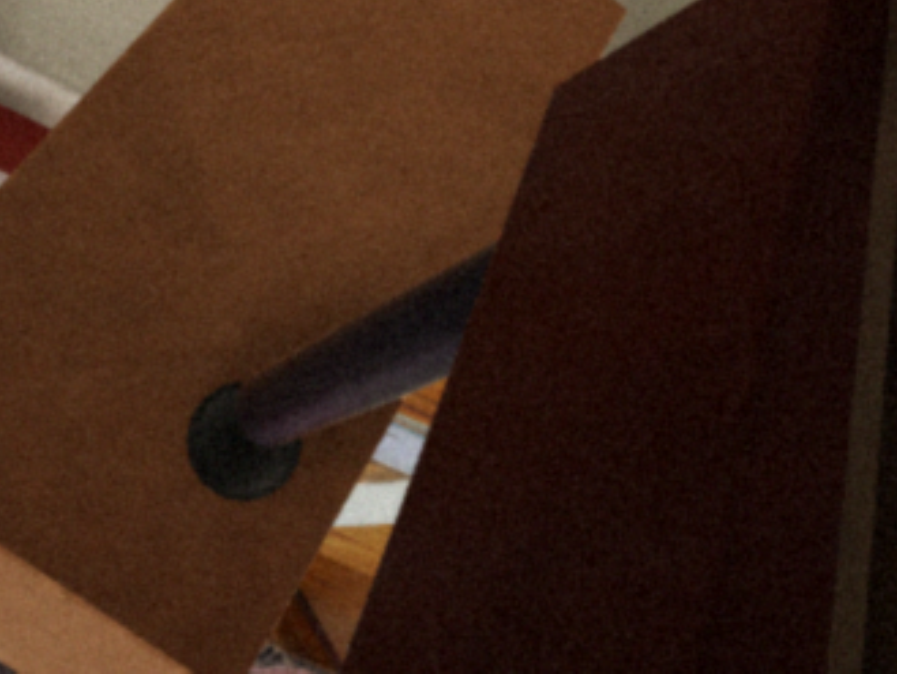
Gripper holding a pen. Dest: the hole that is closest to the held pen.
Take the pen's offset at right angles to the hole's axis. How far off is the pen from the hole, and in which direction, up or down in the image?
2 mm up
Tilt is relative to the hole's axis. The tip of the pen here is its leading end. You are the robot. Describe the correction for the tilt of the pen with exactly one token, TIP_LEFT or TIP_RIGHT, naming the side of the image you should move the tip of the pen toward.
TIP_RIGHT
